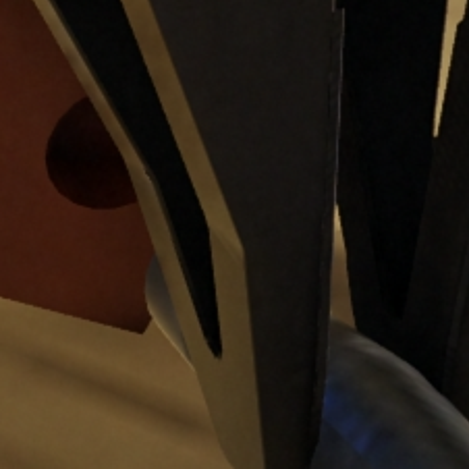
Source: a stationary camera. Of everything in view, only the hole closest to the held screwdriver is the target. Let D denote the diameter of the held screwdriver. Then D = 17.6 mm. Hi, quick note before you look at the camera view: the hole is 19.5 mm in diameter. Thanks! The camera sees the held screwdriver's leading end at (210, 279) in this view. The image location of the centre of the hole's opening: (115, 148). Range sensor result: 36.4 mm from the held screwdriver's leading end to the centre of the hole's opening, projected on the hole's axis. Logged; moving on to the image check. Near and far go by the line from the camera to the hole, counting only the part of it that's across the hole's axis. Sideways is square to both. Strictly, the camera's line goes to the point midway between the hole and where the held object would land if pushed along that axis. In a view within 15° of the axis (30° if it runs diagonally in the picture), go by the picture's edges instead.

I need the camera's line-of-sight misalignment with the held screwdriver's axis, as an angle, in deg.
32°

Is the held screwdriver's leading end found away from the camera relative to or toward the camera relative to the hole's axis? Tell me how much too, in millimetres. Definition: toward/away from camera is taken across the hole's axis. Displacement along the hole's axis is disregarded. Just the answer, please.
Toward, 2.7 mm

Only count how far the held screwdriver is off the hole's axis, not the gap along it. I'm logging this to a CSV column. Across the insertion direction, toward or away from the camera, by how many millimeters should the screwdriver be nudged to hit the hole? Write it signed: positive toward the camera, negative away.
-2.7

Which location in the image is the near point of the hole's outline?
(85, 95)

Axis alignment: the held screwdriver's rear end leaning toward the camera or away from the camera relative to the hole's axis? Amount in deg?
Toward, 9°

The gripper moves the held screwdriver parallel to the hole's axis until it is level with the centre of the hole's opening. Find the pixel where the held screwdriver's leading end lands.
(121, 126)

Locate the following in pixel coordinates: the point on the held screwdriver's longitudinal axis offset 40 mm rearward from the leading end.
(357, 422)

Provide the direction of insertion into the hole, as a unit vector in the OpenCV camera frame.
[-0.24, -0.50, 0.83]
